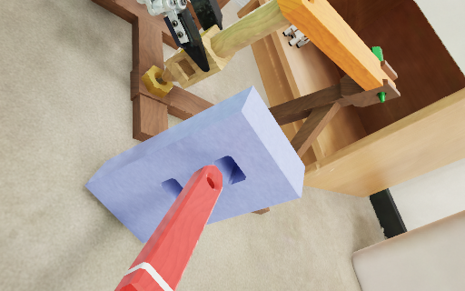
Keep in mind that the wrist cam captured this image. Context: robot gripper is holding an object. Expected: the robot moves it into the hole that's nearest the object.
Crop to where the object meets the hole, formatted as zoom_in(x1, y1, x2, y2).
zoom_in(130, 100, 280, 250)
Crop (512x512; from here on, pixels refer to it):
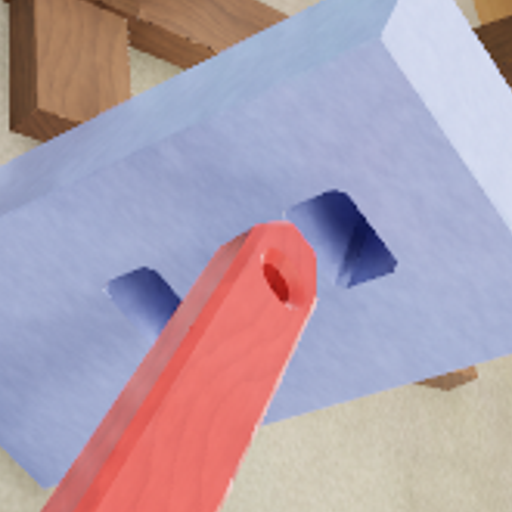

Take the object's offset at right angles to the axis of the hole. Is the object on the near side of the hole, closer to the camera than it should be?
Yes

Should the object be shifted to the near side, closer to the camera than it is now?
No

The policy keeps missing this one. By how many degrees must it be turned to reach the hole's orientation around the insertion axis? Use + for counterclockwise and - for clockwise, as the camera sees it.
-5°

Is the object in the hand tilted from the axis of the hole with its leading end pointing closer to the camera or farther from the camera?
farther

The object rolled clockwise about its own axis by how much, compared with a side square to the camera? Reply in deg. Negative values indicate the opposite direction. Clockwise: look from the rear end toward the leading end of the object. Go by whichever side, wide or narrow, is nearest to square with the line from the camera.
26

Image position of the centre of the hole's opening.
[339, 240]

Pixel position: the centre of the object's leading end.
[281, 249]

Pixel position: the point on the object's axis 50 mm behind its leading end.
[196, 401]

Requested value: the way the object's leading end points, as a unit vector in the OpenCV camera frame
[0.20, -0.37, 0.91]

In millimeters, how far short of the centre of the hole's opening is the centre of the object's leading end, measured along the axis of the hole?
12 mm

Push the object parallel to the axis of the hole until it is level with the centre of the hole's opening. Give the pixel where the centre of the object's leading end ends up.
[300, 209]

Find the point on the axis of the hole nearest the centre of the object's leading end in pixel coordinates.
[323, 281]

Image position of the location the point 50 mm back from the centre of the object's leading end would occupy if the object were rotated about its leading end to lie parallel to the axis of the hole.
[185, 457]
